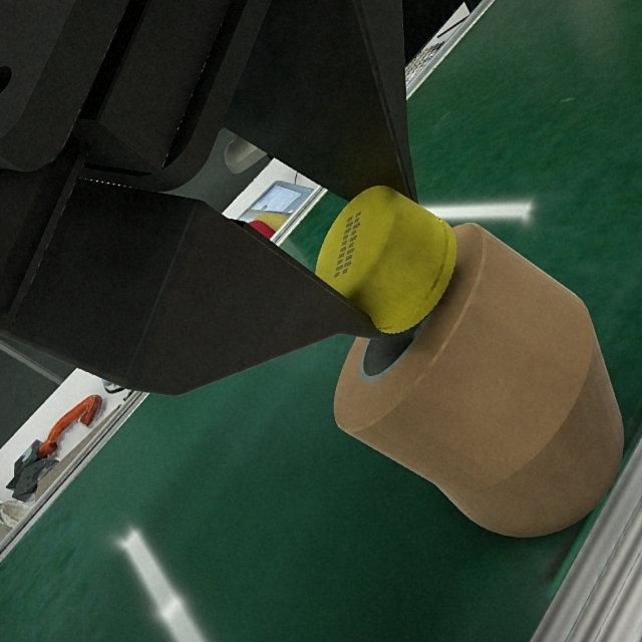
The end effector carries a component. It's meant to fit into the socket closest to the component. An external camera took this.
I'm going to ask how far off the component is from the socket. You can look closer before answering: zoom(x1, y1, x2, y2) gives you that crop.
zoom(280, 110, 590, 420)
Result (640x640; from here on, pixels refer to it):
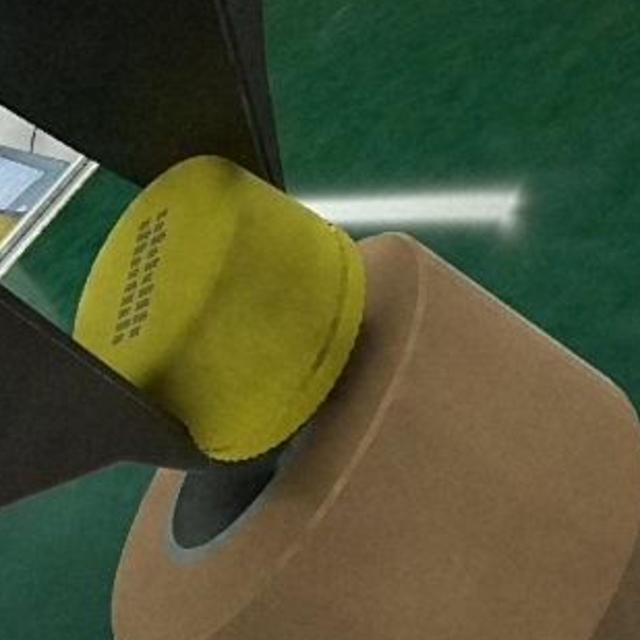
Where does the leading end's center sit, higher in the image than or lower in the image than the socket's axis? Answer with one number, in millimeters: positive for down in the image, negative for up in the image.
-12.0
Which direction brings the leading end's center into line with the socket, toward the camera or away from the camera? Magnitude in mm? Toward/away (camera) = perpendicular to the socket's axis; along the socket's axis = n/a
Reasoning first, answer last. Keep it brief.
Leading end at x=266, y=341, socket at x=245, y=439
Gap along the axis ≈ 7.5 mm
Pushed straight in, it lands at x=314, y=373
Its miss has a component of 19.9 px toward the camera
Scale that way ≈ 2.48 px/mm
Offset = 19.9 / 2.48 = 8.0 mm
=> Away, 8.0 mm
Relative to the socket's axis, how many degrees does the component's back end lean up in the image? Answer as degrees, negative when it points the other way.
-6
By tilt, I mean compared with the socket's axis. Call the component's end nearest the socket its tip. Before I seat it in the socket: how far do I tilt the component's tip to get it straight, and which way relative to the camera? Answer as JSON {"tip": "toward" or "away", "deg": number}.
{"tip": "toward", "deg": 18}
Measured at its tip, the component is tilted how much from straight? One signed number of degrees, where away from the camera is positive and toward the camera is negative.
+18°
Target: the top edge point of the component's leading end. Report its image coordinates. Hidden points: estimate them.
x=332, y=225
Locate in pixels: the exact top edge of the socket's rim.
x=317, y=334
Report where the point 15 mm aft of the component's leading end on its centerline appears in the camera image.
x=172, y=290
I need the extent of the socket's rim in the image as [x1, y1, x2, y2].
[172, 333, 328, 548]
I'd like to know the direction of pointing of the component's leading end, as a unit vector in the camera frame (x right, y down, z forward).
[0.82, 0.35, 0.45]
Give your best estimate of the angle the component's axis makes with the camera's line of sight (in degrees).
56 degrees
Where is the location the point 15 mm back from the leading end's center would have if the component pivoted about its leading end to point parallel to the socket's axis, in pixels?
x=167, y=274
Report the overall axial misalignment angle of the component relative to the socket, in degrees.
19 degrees
